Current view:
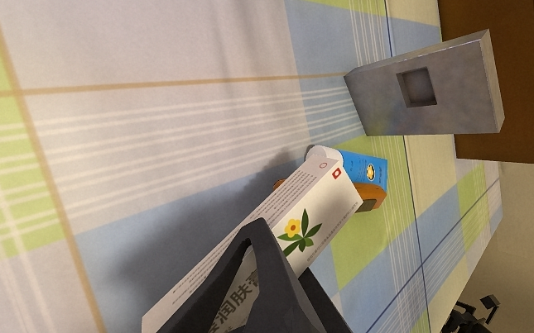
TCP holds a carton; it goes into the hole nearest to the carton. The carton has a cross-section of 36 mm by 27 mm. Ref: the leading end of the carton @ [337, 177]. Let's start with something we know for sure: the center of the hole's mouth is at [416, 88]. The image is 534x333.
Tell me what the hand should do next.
Swing the carton's rear end 11.7 degrees nearer to the camera, pivoting on its leading end. Shift the carton 5.9 mm nearer to the camera. Then slide it straight in.
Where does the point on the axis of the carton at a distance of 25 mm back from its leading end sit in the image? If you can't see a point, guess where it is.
[312, 204]
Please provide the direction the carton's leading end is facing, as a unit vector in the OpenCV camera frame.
[0.70, -0.61, 0.36]
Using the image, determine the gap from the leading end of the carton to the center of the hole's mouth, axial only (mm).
126.8
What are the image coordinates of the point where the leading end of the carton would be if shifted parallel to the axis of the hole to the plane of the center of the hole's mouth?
[412, 93]
